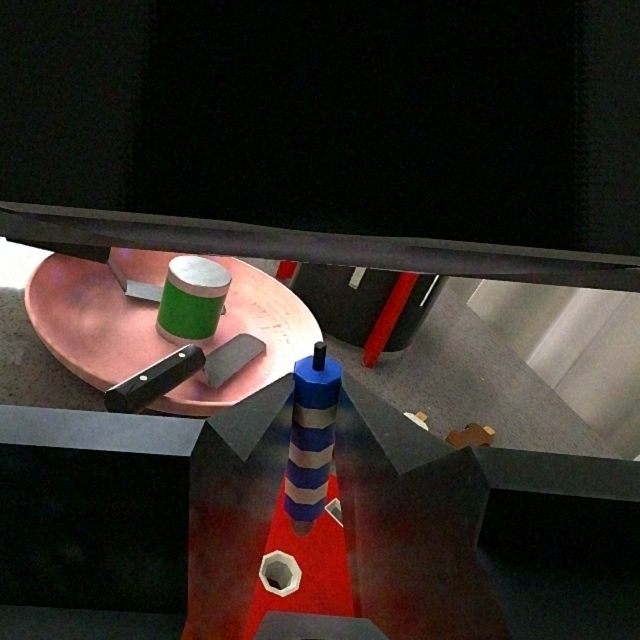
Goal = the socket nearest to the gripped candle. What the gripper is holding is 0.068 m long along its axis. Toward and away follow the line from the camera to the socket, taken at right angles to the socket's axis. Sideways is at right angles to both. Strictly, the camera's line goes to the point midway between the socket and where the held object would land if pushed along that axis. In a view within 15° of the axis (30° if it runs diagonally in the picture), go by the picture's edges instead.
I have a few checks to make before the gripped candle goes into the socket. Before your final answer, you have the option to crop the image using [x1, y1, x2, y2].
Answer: [210, 440, 410, 640]
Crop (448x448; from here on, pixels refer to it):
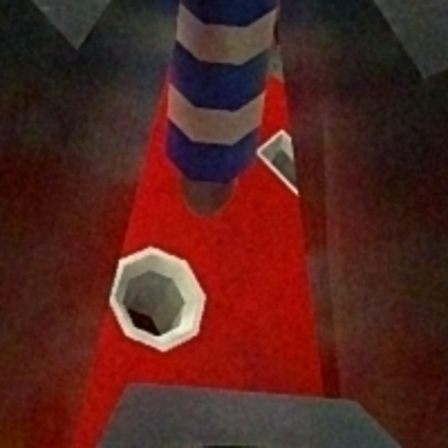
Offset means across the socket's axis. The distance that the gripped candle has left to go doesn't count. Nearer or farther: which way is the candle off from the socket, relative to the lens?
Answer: Farther
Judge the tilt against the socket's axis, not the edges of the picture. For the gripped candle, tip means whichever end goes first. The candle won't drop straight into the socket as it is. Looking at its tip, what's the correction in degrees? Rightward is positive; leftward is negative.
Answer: -15°
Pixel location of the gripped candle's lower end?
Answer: (205, 199)
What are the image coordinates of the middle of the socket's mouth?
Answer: (157, 297)
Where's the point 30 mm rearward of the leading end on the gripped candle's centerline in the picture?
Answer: (221, 43)
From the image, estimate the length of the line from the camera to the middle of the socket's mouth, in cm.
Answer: 17.0 cm
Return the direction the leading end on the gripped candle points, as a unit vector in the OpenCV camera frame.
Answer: [-0.09, 0.87, 0.48]
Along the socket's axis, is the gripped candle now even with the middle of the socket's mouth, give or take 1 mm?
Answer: no
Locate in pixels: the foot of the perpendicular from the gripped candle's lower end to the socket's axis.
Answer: (203, 216)
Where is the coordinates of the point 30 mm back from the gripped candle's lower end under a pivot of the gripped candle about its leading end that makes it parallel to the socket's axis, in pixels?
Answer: (286, 56)
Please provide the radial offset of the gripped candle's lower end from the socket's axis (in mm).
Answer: 2.7 mm
